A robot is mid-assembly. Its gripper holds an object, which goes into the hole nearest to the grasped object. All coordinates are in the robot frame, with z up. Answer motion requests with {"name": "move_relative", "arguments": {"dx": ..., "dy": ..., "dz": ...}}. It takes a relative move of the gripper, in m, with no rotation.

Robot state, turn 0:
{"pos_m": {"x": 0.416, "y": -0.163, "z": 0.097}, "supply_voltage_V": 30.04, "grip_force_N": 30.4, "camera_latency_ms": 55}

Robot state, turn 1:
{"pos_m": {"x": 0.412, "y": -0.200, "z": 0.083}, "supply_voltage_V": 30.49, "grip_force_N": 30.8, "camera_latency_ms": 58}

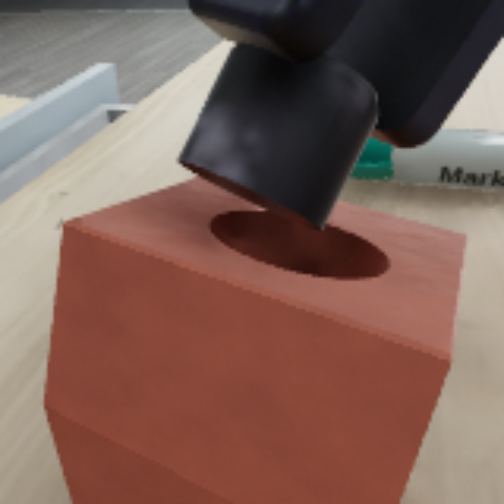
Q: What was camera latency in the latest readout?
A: 58 ms

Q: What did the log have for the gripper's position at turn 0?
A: {"x": 0.416, "y": -0.163, "z": 0.097}

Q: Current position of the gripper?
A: {"x": 0.412, "y": -0.200, "z": 0.083}
